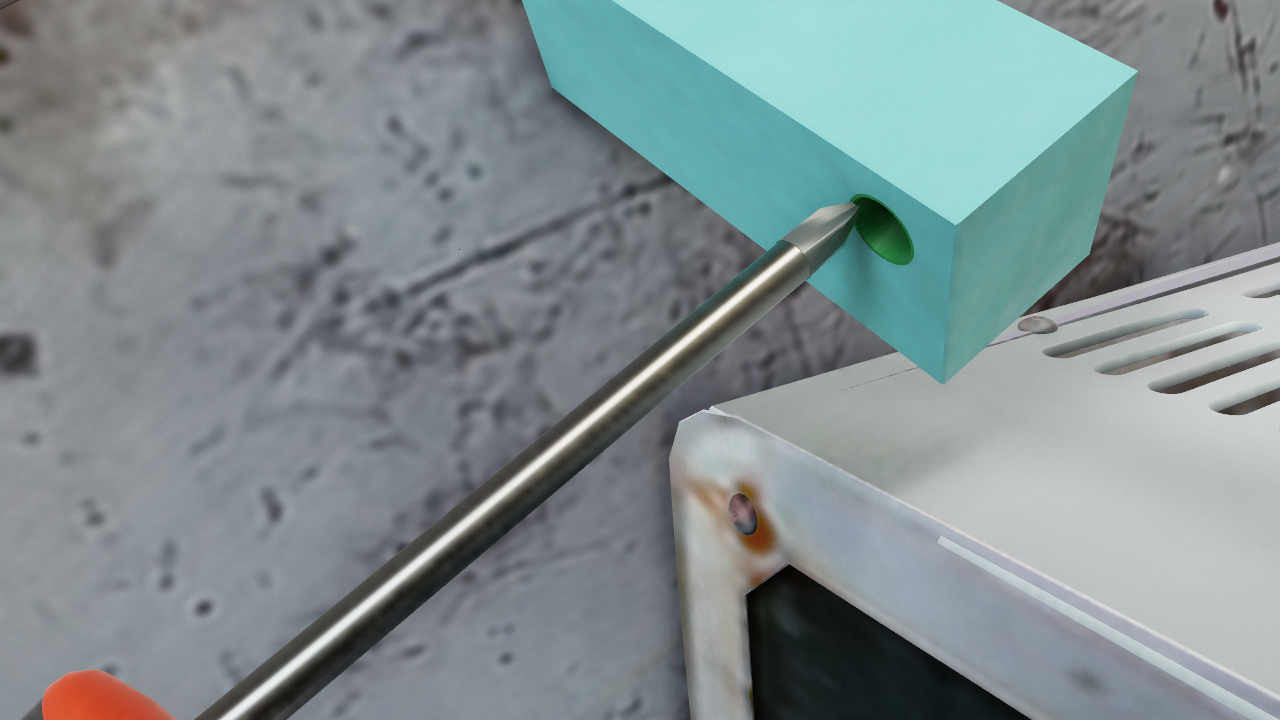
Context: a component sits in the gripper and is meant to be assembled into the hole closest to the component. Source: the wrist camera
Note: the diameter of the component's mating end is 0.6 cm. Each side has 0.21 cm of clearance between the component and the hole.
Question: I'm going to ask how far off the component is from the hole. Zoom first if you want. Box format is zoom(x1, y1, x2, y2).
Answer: zoom(760, 90, 980, 310)
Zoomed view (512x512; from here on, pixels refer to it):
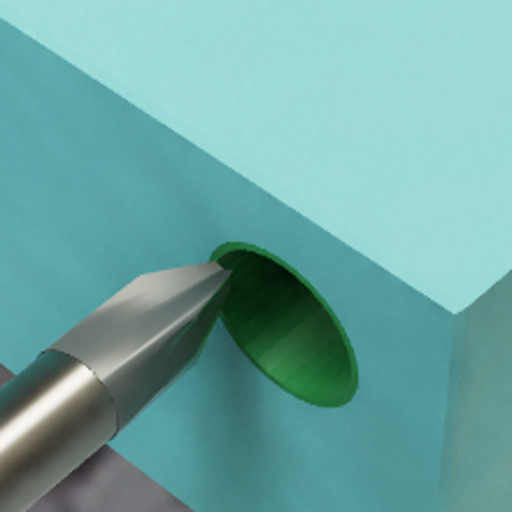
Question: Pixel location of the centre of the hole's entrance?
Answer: (281, 325)
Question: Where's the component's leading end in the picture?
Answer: (222, 274)
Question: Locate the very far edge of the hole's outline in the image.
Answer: (247, 351)
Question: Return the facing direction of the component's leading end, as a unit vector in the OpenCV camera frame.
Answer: [0.73, -0.59, 0.35]
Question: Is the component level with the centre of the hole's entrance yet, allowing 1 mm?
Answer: yes
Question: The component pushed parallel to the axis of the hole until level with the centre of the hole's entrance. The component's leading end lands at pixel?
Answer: (231, 267)
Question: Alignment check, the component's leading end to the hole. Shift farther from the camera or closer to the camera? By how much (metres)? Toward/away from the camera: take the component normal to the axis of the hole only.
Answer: closer, 0.0001 m
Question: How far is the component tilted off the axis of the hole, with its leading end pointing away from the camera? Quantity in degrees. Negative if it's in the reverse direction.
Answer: 7
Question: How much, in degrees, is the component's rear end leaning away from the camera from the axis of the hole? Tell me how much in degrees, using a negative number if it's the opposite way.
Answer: -7
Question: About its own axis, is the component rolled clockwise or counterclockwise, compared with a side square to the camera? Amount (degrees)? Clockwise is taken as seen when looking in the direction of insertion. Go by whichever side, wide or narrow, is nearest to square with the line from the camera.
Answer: counterclockwise, 31°
